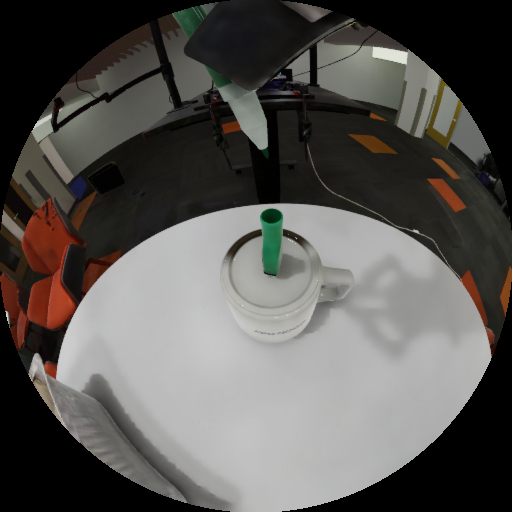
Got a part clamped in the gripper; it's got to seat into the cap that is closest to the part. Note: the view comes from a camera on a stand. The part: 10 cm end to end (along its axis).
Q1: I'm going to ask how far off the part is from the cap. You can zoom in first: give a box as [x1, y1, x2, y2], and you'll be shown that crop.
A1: [190, 90, 370, 270]
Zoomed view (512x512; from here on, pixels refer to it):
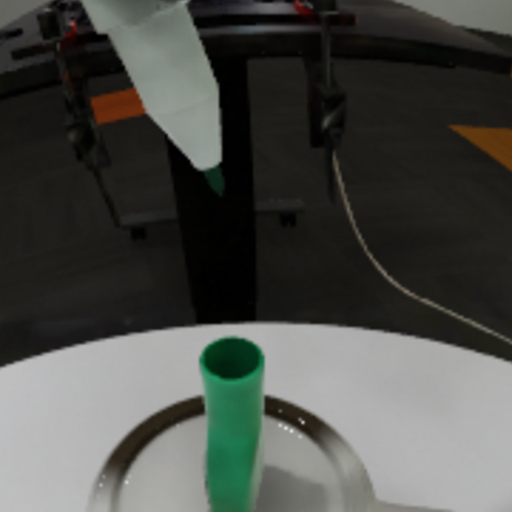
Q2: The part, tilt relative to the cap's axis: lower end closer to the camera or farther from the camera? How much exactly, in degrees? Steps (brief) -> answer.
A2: If it were straight, the part would be seen about 62° from end-on
It's seen about 63° from end-on
Its back end leans 63 - 62 = 1° farther from the camera, so its lower end points closer to the camera
Answer: 1° closer
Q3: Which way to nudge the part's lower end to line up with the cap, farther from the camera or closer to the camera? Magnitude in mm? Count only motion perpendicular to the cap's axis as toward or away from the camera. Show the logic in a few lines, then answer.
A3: Lower end at (222, 197), cap at (231, 357)
Gap along the axis ≈ 29.7 mm
Pushed straight in, it lands at (232, 358)
Its miss has a component of 0.5 px closer to the camera
Scale that way ≈ 4.37 px/mm
Offset = 0.5 / 4.37 = 0.1 mm
Answer: 0.1 mm farther
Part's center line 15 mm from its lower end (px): (179, 91)
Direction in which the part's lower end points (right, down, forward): [0.35, 0.49, 0.80]
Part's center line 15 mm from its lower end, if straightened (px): (212, 85)
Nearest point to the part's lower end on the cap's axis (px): (221, 197)
